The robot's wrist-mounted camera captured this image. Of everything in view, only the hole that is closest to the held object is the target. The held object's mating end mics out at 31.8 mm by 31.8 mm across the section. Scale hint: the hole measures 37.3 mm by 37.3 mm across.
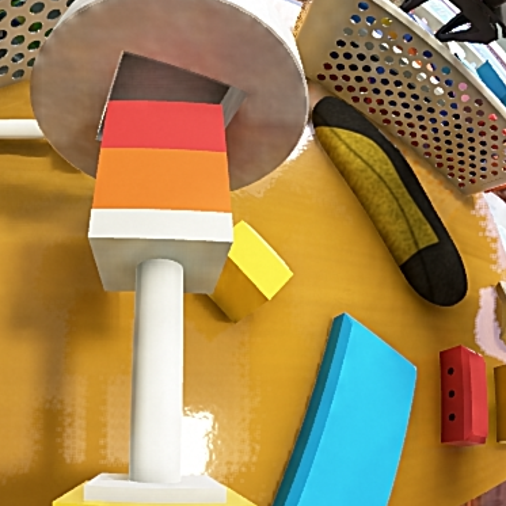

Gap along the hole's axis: 4.3 mm
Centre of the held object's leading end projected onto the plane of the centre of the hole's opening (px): (164, 130)
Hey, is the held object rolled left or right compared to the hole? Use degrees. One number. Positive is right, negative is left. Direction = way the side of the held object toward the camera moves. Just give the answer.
-16
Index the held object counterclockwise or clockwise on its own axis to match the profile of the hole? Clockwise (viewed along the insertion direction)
Clockwise
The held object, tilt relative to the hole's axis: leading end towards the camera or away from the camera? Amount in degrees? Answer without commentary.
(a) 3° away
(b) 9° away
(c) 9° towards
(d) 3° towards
d
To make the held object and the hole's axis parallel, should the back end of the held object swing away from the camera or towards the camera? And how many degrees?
3° towards
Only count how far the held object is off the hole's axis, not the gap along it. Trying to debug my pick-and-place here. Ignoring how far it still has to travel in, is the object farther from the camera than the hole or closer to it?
Farther
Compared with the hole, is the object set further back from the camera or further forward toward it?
Further back
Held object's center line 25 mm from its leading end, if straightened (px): (154, 198)
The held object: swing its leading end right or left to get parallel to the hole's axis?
Right
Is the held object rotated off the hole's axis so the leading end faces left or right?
Left
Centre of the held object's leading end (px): (163, 138)
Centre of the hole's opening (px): (166, 115)
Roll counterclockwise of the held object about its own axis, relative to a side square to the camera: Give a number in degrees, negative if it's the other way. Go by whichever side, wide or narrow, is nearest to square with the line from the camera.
0
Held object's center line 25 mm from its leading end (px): (161, 201)
